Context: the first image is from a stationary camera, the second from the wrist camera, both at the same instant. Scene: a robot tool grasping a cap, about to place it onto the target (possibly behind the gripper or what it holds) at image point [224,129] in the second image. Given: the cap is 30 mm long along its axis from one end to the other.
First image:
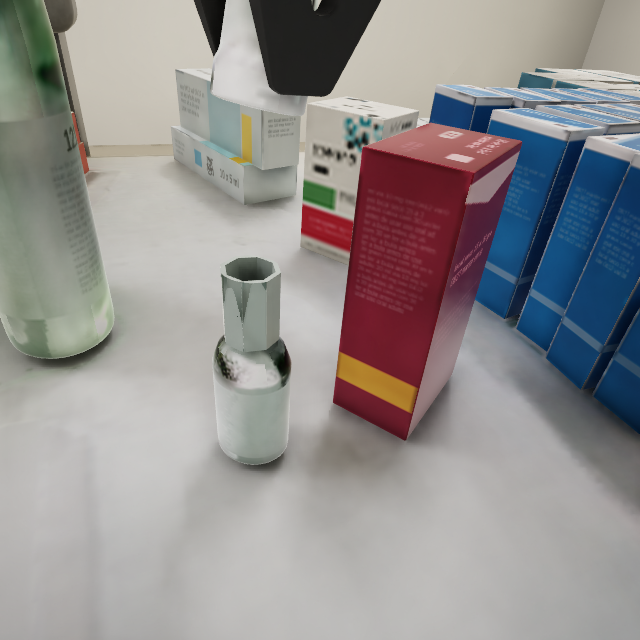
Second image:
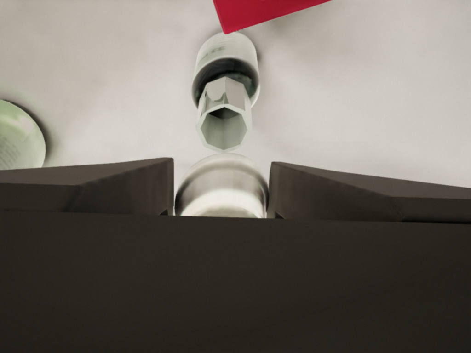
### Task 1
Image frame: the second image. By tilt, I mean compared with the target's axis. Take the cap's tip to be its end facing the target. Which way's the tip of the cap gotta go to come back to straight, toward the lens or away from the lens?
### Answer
Toward
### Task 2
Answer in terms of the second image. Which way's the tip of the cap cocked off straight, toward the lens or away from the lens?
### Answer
Away
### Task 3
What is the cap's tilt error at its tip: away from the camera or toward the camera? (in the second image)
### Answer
The tip is off by 11° away from the camera.
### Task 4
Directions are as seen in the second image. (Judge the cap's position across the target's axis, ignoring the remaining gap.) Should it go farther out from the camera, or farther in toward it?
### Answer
Farther out from the camera, 2.7 mm.
